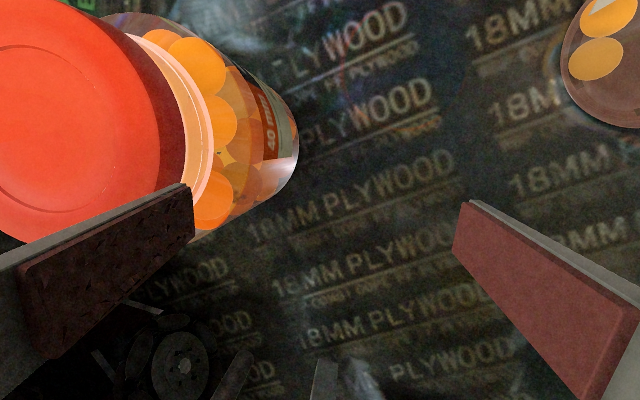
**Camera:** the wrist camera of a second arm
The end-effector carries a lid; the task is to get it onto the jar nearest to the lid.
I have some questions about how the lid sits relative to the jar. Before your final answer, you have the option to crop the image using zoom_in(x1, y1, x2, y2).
zoom_in(0, 0, 370, 370)
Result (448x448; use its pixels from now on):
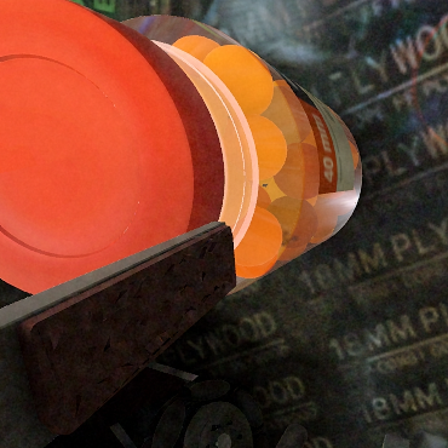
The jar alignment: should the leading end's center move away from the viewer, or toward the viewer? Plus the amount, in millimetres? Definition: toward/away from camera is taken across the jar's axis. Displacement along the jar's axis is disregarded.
1.8 mm toward
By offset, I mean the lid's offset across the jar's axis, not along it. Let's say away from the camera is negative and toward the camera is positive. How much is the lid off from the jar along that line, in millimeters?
-1.8 mm
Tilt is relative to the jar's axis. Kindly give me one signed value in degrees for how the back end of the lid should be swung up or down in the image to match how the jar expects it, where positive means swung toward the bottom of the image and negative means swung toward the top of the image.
-2°
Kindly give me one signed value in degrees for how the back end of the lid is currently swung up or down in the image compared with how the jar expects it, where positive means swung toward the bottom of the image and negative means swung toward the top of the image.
+2°
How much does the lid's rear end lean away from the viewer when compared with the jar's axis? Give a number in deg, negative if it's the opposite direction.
-4
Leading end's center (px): (93, 163)
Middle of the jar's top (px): (113, 167)
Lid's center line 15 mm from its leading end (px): (61, 163)
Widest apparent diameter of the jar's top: 264 px
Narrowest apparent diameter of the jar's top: 213 px
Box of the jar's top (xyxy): [5, 30, 228, 286]
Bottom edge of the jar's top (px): (127, 286)
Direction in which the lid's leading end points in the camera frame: [0.06, -0.23, 0.97]
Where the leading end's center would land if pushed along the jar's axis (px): (109, 164)
